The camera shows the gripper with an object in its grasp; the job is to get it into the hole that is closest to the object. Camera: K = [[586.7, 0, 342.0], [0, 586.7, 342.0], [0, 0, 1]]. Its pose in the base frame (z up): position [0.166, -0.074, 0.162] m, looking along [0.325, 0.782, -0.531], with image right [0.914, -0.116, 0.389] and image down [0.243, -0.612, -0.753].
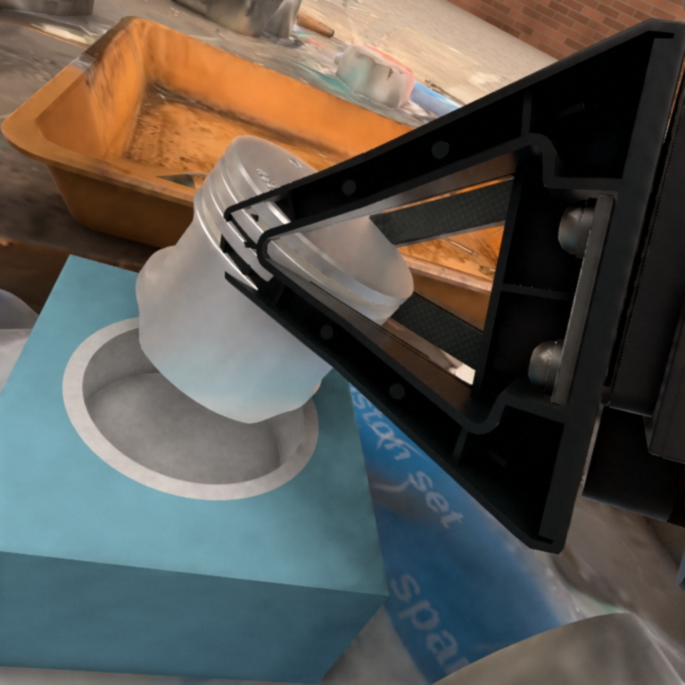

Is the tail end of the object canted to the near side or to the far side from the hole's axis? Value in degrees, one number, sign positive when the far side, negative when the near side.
4
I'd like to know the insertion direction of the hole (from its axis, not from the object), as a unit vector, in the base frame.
[0.00, 0.00, -1.00]
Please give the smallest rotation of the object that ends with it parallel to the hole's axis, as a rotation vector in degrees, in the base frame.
[1, -17, 0]
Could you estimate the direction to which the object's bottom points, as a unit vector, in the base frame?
[-0.29, -0.02, -0.96]
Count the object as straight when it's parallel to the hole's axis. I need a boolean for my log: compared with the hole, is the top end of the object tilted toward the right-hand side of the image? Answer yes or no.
yes
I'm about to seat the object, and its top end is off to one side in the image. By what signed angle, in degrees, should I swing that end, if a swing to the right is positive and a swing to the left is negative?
-17°
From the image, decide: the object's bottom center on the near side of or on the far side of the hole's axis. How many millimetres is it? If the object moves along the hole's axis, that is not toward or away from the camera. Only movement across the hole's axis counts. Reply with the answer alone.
far side, 10.3 mm
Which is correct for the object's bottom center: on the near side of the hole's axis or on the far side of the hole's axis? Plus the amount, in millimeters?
far side, 10.3 mm
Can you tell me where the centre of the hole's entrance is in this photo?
[201, 394]
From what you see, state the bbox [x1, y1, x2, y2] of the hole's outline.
[82, 324, 303, 484]
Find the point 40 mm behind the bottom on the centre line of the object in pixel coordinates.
[314, 231]
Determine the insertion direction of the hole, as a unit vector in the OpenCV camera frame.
[-0.39, 0.75, 0.53]
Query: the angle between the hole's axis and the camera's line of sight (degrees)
48 degrees
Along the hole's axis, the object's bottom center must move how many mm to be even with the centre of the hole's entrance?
10.3 mm
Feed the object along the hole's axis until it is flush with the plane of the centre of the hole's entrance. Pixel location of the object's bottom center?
[211, 371]
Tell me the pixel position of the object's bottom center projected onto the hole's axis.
[211, 365]
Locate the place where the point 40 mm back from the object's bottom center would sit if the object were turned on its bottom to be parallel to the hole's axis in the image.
[270, 211]
